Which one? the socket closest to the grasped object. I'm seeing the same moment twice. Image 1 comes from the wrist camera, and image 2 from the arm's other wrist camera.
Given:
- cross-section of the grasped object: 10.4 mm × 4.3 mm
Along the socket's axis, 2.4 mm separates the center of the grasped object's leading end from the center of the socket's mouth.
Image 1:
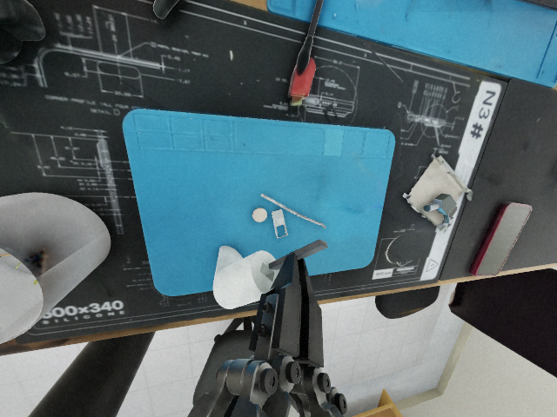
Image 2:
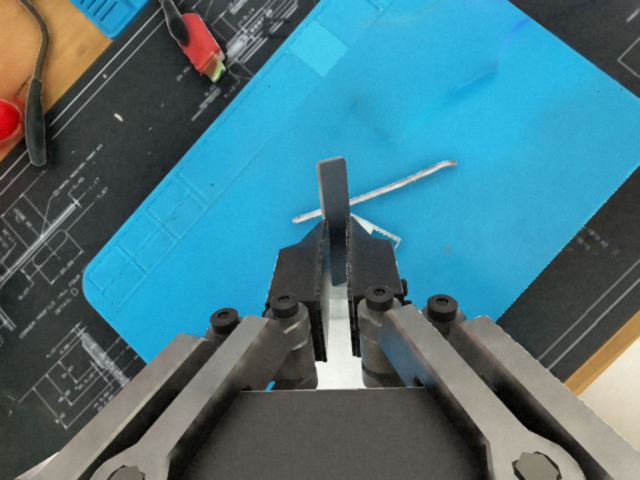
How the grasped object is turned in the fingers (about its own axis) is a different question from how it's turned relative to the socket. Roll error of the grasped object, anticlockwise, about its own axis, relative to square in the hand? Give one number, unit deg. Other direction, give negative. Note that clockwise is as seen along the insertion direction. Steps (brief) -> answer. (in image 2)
Across its leading end, its midline runs from (330, 284) to (354, 277)
Square in the fingers, that would run from (329, 282) to (355, 280)
So it's rolled about 23° anticlockwise
Final answer: +23

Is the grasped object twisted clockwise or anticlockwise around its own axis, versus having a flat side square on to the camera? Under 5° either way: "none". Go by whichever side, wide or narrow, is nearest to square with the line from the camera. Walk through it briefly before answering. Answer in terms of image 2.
Across its leading end, its midline runs from (330, 284) to (354, 277)
Square to the camera, that would run from (329, 282) to (355, 279)
So it's rolled about 20° anticlockwise
Final answer: Anticlockwise

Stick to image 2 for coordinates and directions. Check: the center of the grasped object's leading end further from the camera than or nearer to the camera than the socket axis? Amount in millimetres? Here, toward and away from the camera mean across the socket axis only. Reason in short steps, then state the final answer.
Image 2: leading end at (342, 281), socket at (336, 292)
Image 1: leading end at (272, 267), socket at (267, 271)
Let g be the gap along the axis, d the offset away from image 2's camera, and s the offset to the right in image 2
s ≈ 2.6 mm
In image 2 it looks 4.6 mm out along the axis: 0.84 g + 0.54 d - 0.01 s = 4.6
In image 1 it looks -1.9 mm across the axis (down is positive): -0.75 d + 0.66 s = -1.9
Solving: g = 2.4 mm, d = 4.8 mm
Final answer: 4.8 mm further

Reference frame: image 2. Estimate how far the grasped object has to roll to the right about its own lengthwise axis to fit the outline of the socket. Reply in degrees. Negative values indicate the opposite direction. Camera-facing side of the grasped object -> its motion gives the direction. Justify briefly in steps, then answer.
Across its leading end, its midline runs from (330, 284) to (354, 277)
Matched to the socket, that would run from (329, 281) to (355, 280)
So it's rolled about 26° to the right
Final answer: -26
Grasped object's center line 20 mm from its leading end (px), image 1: (291, 258)
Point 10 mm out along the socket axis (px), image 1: (277, 267)
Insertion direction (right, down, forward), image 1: [-0.76, 0.47, 0.45]
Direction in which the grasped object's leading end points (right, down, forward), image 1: [-0.72, 0.50, 0.48]
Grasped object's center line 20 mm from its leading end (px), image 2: (337, 235)
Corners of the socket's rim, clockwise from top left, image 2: (318, 286), (356, 287), (355, 299), (315, 299)
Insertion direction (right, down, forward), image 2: [0.05, 0.91, 0.42]
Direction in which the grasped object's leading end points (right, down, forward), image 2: [0.11, 0.90, 0.43]
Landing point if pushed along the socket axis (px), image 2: (342, 286)
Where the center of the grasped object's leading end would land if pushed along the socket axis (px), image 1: (270, 267)

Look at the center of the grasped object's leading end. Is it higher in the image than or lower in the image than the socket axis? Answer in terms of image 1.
Higher
